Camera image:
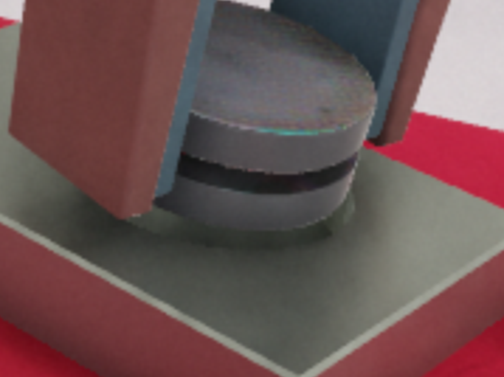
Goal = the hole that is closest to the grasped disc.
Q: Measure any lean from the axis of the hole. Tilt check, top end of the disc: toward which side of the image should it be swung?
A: Left

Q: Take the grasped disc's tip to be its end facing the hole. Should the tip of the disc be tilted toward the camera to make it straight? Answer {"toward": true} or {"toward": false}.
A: {"toward": true}

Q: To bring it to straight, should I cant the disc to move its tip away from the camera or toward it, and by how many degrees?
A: Tip toward the camera, 3°
